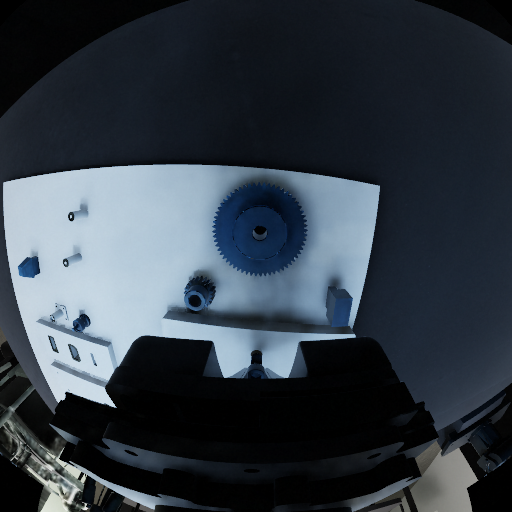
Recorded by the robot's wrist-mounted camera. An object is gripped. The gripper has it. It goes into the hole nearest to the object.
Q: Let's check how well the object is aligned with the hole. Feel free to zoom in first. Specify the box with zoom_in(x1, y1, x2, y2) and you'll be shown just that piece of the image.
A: zoom_in(210, 310, 310, 410)
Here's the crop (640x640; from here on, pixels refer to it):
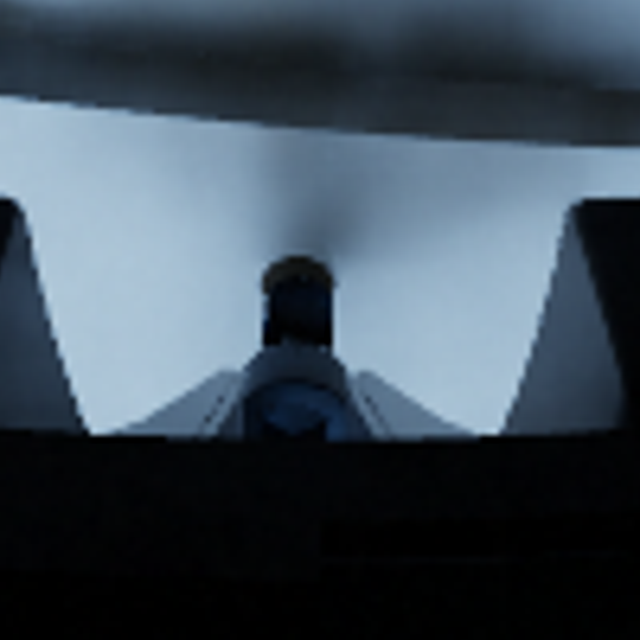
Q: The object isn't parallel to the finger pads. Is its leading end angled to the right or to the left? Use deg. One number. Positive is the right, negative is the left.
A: 1
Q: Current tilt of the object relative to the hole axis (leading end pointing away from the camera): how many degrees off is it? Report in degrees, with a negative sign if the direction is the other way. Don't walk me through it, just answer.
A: 10
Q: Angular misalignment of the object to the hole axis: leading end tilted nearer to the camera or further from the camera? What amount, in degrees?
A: Further, 10°
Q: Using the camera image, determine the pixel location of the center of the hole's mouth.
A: [298, 286]
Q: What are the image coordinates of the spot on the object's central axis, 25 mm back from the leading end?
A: [294, 414]
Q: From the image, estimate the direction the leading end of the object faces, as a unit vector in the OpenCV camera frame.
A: [0.02, -0.08, 1.00]
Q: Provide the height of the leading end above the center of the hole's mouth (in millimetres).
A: 3.0 mm
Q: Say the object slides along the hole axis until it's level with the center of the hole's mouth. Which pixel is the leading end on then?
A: [299, 287]
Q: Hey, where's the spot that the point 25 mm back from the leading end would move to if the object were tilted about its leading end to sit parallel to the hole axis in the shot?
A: [293, 445]
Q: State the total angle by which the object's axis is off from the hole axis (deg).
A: 10°
